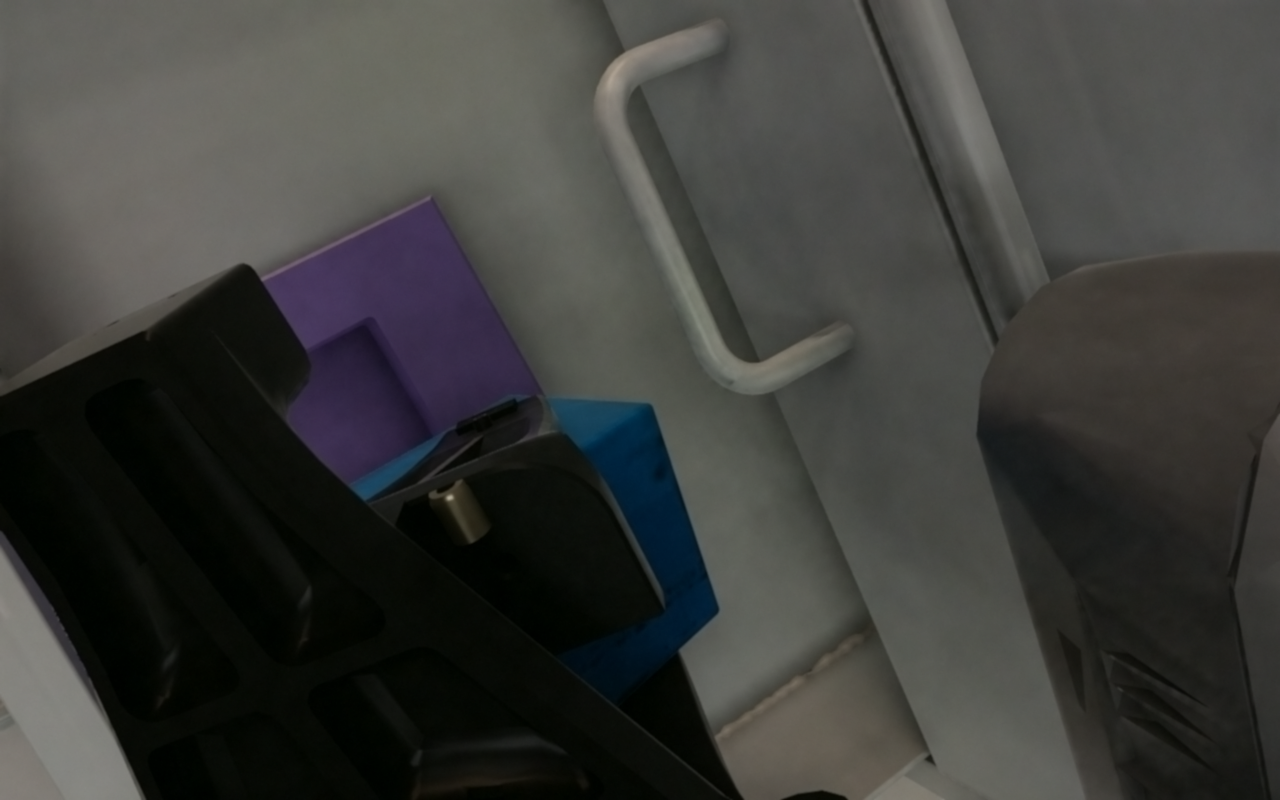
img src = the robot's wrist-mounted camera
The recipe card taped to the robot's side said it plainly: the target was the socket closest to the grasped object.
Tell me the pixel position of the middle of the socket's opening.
(330, 465)

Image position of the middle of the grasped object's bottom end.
(464, 538)

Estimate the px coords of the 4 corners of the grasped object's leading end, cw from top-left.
(321, 498), (510, 392), (578, 570), (415, 694)

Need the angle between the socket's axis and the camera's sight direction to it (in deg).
4.0°

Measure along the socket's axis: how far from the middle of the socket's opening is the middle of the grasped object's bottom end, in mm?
Hard to tell when looking along the axis: about 2 to 24 mm. A side view would help.

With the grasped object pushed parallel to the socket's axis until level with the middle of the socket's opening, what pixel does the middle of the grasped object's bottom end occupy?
(450, 528)

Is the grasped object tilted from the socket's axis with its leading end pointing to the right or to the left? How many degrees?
Left, 20.2°

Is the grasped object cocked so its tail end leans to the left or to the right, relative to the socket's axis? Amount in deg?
Right, 20.2°

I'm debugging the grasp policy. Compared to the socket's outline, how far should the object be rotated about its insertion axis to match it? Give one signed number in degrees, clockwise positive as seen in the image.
-4.7°

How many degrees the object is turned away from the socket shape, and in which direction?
4.7° clockwise

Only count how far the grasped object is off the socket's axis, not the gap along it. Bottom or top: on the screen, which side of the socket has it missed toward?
bottom

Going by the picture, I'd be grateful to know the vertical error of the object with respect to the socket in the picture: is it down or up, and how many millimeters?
Down, 15.7 mm

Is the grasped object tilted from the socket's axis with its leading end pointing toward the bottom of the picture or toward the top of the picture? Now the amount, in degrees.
Up, 2.7°

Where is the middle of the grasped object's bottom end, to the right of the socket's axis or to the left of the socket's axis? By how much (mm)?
Right, 27.1 mm
